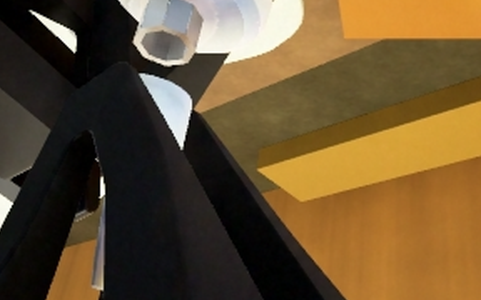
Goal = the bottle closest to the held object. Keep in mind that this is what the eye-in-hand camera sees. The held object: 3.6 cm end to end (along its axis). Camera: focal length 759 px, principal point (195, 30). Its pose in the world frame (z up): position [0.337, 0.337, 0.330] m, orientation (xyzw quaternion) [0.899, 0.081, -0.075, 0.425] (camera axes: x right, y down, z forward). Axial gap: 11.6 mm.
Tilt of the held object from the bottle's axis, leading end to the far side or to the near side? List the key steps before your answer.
Leading end at (148, 96)
30 mm back along its center line: (106, 255)
If it were straight, that would be at (103, 247)
The difference has a component of 8.1 px to the far side
At about 2.37 px/mm, that's 8.1 / 2.37 = 3.4 mm
Its tail end leans asin(3.4 / 30) = 7° that way, so its leading end points to the near side
So: Near side
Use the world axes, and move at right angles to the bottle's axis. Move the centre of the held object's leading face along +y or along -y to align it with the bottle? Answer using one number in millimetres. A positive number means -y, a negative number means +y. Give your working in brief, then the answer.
Move right ≈ 0.0 mm, along [0.99, -0.13, 0.00]
Move to the far side ≈ -0.6 mm, along [-0.13, -0.99, 0.00]
y: 0.0 × -0.13 + -0.6 × -0.99 = 0.6 mm
So: -0.6
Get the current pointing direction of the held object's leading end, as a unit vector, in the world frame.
[-0.02, 0.12, -0.99]
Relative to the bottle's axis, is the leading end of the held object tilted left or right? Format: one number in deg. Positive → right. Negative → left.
-2
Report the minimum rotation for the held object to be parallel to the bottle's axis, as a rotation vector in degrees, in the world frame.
[-7, -1, 0]
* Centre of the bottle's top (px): (163, 46)
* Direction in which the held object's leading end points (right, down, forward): [0.20, -0.82, 0.53]
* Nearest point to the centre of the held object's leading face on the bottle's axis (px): (149, 94)
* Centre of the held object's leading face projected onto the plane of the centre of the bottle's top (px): (163, 48)
